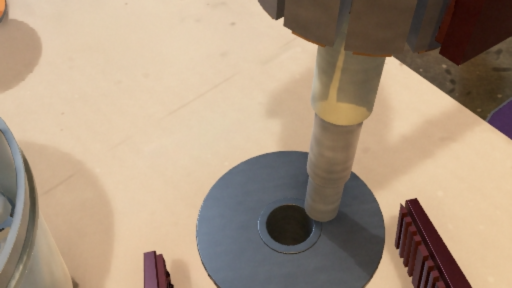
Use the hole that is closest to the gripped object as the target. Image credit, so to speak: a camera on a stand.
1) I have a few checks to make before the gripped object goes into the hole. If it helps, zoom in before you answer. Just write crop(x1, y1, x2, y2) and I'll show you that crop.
crop(220, 110, 390, 280)
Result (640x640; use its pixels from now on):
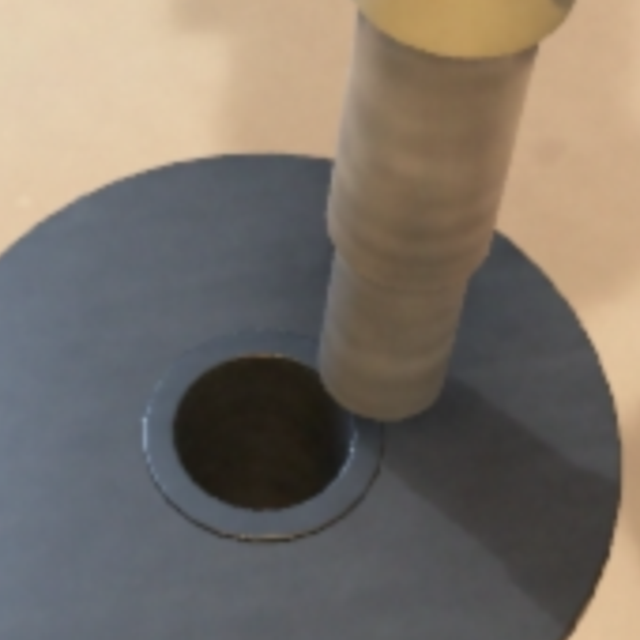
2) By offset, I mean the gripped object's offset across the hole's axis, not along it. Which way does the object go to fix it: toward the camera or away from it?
Toward the camera, 5 mm.
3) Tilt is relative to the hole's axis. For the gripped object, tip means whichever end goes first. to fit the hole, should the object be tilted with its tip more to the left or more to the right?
right
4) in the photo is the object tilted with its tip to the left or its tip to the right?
left
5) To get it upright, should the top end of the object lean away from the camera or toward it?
toward
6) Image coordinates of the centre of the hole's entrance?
(262, 431)
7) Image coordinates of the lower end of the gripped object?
(380, 373)
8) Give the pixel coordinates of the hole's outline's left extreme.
(174, 426)
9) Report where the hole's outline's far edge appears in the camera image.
(267, 355)
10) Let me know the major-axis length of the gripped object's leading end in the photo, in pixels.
127
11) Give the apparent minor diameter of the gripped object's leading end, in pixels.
103
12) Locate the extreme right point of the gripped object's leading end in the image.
(444, 379)
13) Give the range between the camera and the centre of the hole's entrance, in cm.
18.0 cm
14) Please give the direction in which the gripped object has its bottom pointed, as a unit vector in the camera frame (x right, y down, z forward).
[-0.03, 0.65, 0.76]
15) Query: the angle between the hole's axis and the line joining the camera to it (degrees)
30
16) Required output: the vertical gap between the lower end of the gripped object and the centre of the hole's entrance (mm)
1
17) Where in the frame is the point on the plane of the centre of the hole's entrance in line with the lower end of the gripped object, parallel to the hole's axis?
(379, 383)
